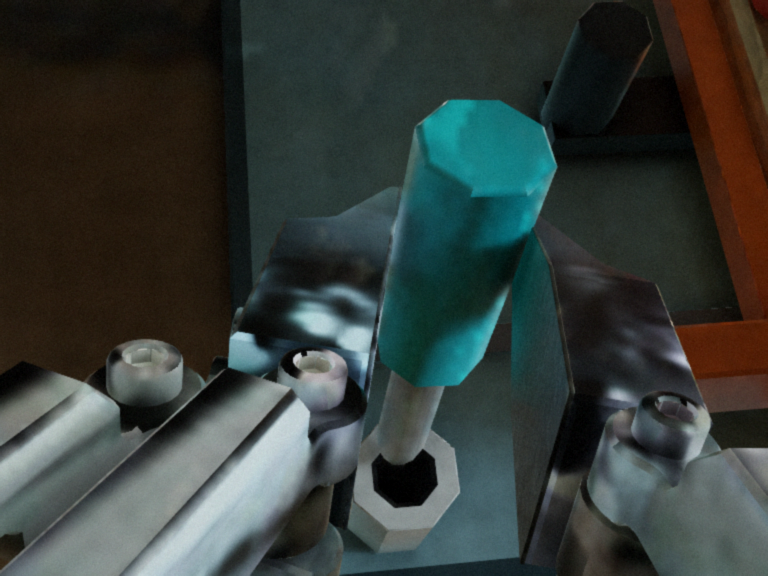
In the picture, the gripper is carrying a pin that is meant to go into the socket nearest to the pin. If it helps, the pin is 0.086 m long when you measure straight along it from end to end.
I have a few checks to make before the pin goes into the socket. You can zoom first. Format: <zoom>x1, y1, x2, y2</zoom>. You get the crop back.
<zoom>300, 360, 490, 550</zoom>
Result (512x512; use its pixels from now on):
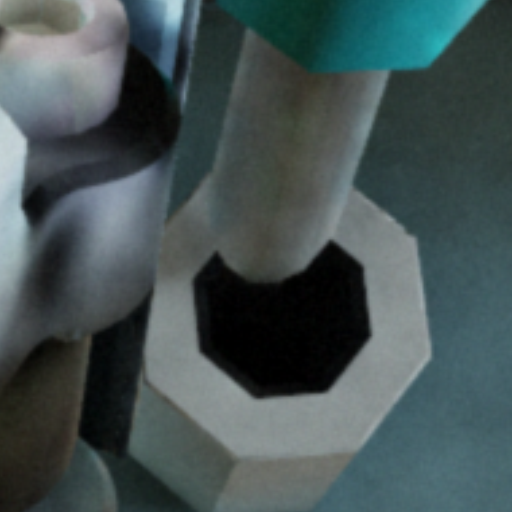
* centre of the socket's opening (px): x=281, y=307
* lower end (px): x=259, y=252
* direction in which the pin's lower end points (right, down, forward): [-0.12, 0.60, 0.79]
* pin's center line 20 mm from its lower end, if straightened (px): x=283, y=184
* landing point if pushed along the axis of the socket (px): x=255, y=264

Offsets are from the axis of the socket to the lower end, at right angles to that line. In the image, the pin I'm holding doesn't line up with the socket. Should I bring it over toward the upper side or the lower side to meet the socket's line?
lower

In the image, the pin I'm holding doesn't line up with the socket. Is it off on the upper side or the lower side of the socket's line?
upper

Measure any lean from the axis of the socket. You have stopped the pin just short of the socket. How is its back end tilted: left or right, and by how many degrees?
Right, 3°

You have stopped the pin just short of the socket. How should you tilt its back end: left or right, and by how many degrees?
Left, 3°

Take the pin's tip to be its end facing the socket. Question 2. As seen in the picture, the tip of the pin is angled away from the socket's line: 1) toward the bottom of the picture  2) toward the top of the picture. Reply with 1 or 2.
1

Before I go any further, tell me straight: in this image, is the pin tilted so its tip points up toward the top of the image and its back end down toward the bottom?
No
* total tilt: 14°
